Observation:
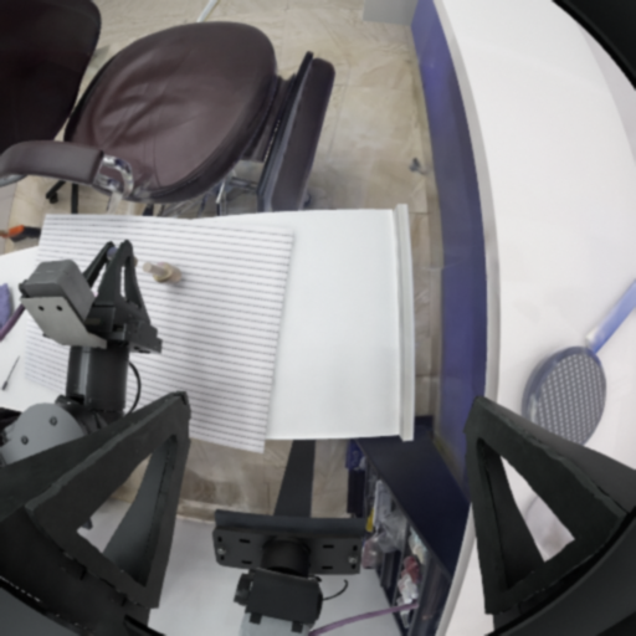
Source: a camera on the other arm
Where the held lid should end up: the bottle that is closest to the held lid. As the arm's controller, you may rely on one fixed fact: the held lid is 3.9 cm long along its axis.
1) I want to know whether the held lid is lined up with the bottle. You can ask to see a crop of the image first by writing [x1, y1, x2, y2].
[50, 210, 180, 340]
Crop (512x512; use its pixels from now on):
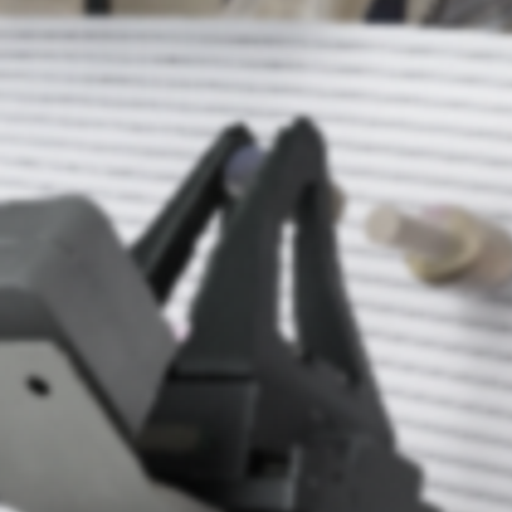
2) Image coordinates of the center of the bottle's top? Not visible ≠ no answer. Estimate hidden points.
(381, 224)
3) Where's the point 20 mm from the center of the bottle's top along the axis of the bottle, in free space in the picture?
(346, 213)
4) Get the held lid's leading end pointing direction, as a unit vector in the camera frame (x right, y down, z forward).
[-0.01, 0.08, 1.00]
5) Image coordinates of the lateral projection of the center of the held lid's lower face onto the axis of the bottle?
(323, 206)
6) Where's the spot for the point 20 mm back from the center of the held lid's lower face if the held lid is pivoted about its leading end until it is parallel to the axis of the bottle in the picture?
(282, 194)
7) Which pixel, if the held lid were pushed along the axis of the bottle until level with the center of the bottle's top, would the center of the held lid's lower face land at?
(380, 225)
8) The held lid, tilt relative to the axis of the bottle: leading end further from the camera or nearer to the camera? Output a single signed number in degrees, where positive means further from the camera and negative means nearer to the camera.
0.1
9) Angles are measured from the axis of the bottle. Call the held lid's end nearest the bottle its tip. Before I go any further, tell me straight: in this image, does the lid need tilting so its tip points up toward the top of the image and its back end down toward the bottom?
Yes
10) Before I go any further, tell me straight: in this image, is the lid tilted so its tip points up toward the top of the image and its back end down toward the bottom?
No
